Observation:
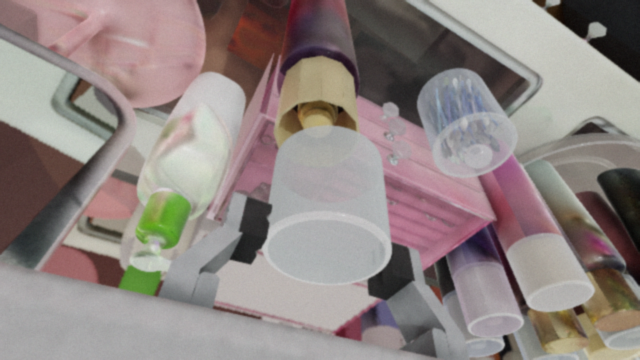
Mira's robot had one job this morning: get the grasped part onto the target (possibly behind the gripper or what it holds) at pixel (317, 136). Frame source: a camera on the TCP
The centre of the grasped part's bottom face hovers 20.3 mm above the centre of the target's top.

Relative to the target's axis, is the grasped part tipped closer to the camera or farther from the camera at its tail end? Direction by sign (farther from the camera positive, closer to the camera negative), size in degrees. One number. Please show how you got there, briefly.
If it were straight, the grasped part would be seen about 42° from end-on
It's seen about 44° from end-on
Its tail end leans 44 - 42 = 2° farther from the camera, so its leading end points closer to the camera
So: 2
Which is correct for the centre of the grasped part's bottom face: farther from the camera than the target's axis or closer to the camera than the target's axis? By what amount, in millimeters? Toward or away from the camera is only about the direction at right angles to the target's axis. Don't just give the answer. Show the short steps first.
Leading end at (328, 167), target at (317, 136)
Gap along the axis ≈ 20.3 mm
Pushed straight on, it lands at (328, 140)
Its miss has a component of 4.8 px farther from the camera
Scale that way ≈ 1.61 px/mm
Offset = 4.8 / 1.61 = 3.0 mm
So: farther, 3.0 mm
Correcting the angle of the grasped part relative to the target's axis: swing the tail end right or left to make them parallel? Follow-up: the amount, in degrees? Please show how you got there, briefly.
Leading end at (328, 167)
30 mm back along its center line: (326, 220)
If it were straight, that would be at (328, 218)
The difference has a component of 2.5 px left
At about 2.5 px/mm, that's 2.5 / 2.5 = 1.0 mm
Its tail end leans asin(1.0 / 30) = 2° that way, so its leading end points right
So: right, 2°
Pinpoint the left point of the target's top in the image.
(273, 135)
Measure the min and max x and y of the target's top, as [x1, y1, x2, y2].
[273, 97, 360, 168]
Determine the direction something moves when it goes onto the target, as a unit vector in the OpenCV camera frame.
[0.01, -0.69, 0.72]
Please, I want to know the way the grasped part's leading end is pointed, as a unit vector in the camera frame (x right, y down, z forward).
[0.05, -0.72, 0.69]
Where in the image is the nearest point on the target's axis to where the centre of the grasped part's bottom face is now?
(316, 162)
